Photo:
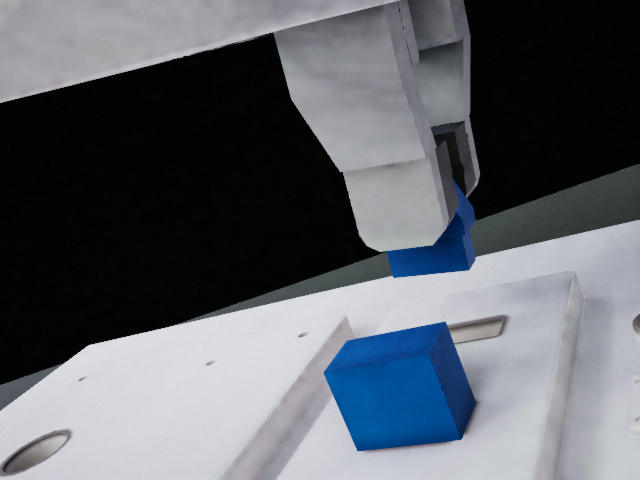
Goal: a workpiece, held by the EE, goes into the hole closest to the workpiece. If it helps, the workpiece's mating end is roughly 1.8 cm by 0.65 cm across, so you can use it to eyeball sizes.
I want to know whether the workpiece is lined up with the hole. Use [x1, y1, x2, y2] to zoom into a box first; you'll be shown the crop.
[370, 210, 560, 400]
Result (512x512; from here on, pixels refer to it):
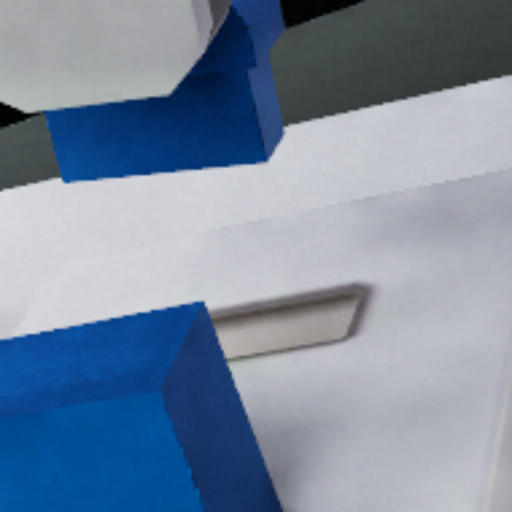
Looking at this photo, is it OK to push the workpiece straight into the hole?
No. Swing the workpiece's top 7 deg to the left, pivoting on its leading end. Then slide it straight in.
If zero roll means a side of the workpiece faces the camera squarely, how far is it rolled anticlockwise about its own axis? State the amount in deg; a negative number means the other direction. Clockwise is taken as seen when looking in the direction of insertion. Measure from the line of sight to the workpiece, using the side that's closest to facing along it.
-19
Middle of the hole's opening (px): [238, 332]
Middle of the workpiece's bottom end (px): [173, 159]
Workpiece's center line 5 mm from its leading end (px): [160, 103]
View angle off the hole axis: 67 deg
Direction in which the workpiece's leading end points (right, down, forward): [0.26, 0.93, 0.26]
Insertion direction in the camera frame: [0.37, 0.90, 0.22]
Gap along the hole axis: 16.7 mm
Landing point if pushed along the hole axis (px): [238, 333]
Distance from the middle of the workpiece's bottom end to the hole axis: 0.1 mm
